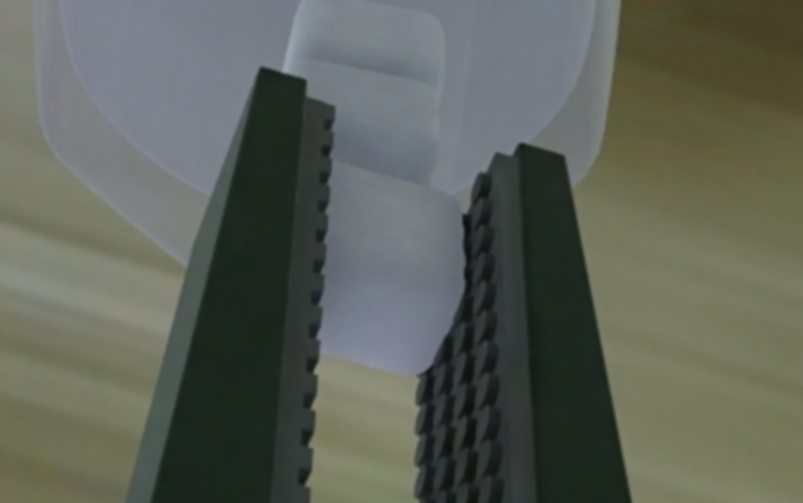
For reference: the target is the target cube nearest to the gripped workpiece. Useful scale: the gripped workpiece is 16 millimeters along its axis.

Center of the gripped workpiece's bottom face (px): (370, 215)
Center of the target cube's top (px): (346, 197)
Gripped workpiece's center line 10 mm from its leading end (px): (368, 278)
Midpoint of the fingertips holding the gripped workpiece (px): (374, 224)
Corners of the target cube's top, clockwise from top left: (289, 121), (439, 151), (402, 270), (257, 242)
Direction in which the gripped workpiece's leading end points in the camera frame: [0.07, -0.57, 0.82]
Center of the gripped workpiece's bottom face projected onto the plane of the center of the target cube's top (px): (370, 199)
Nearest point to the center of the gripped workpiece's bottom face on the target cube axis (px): (346, 213)
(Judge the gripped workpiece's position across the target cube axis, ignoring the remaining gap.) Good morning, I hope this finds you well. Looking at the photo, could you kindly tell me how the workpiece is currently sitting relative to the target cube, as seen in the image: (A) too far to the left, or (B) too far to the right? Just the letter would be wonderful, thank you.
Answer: B
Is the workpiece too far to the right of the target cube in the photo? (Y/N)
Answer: Y
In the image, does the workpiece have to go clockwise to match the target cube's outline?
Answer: No.
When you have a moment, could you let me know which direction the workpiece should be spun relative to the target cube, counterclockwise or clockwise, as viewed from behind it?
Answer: Counterclockwise
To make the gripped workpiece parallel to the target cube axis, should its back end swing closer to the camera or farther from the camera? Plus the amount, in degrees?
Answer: 1° closer
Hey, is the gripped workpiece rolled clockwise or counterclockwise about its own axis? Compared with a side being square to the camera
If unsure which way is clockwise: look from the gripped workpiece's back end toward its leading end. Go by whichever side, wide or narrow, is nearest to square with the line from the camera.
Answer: Clockwise
